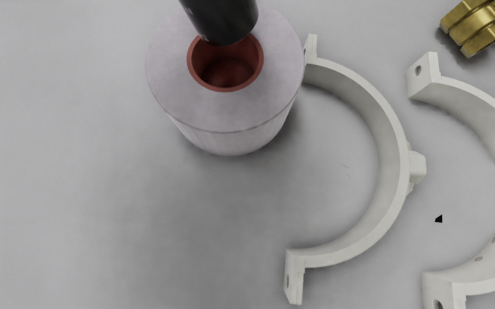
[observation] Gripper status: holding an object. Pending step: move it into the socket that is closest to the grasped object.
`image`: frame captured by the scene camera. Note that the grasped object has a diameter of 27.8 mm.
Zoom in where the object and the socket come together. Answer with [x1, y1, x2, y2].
[150, 0, 310, 160]
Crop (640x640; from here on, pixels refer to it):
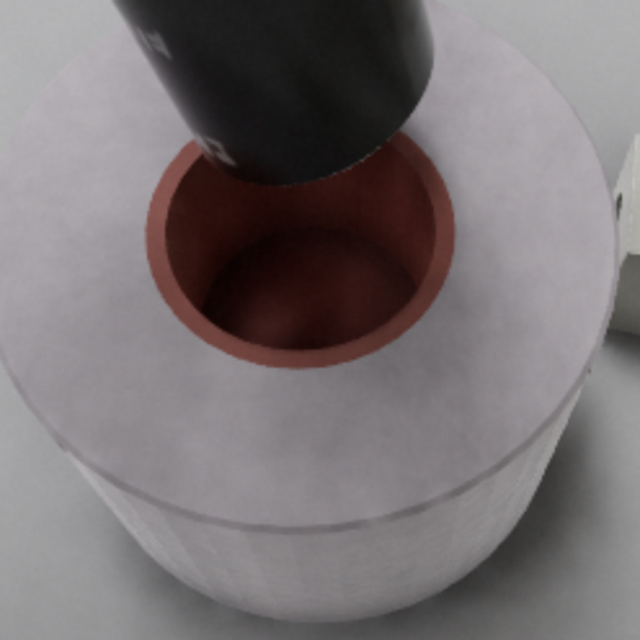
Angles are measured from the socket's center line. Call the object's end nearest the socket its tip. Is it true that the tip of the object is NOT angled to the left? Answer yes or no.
yes
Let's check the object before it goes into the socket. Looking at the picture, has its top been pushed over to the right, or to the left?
Left
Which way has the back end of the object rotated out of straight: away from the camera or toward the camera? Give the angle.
Away from the camera, 6°
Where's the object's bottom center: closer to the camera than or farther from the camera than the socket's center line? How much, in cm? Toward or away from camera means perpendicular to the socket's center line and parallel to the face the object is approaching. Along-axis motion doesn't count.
0.9 cm farther
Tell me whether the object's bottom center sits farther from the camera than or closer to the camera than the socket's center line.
farther
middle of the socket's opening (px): [300, 229]
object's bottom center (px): [313, 89]
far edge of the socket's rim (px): [289, 116]
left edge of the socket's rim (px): [165, 241]
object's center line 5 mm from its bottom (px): [296, 49]
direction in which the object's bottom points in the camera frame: [0.27, 0.30, 0.92]
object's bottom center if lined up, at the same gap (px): [292, 163]
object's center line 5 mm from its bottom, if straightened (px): [309, 50]
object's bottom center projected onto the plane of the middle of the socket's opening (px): [319, 160]
